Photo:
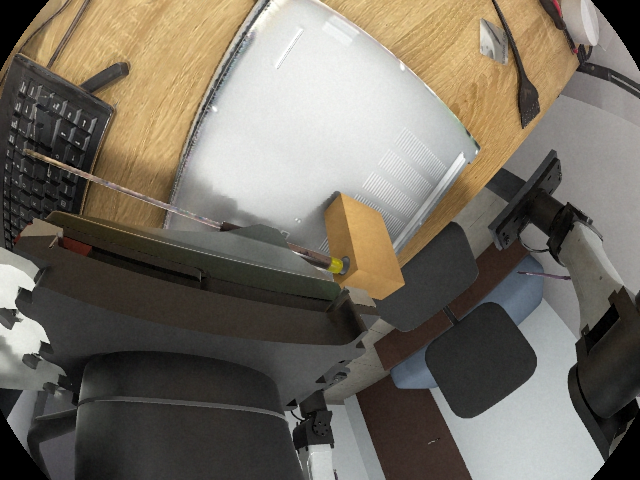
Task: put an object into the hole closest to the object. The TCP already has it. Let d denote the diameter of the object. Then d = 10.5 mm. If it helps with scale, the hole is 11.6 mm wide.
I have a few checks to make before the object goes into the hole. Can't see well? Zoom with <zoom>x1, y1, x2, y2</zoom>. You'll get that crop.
<zoom>290, 220, 390, 320</zoom>
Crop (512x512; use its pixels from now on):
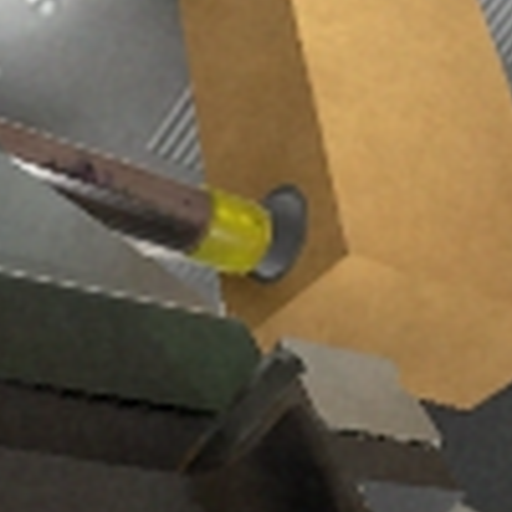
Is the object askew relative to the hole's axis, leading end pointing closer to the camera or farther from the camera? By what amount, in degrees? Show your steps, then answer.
If it were straight, the object would be seen about 56° from end-on
It's seen about 55° from end-on
Its back end leans 56 - 55 = 1° closer to the camera, so its leading end points farther from the camera
So: 1° farther
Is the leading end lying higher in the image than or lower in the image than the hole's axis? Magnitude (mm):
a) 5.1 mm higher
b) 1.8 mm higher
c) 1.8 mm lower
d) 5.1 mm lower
c
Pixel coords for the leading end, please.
[254, 241]
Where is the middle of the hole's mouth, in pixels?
[275, 234]
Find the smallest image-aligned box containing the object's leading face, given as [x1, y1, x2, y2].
[233, 207, 277, 275]
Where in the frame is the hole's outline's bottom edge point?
[262, 275]
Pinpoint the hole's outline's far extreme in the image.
[253, 227]
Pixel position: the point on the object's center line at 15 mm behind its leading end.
[166, 212]
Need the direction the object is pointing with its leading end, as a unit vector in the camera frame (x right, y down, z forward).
[0.82, 0.31, 0.47]
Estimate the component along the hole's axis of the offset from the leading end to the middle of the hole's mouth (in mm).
0.9
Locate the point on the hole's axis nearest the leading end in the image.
[270, 233]
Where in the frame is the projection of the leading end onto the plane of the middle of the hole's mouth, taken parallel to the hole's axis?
[259, 243]
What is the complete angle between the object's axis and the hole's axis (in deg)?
1
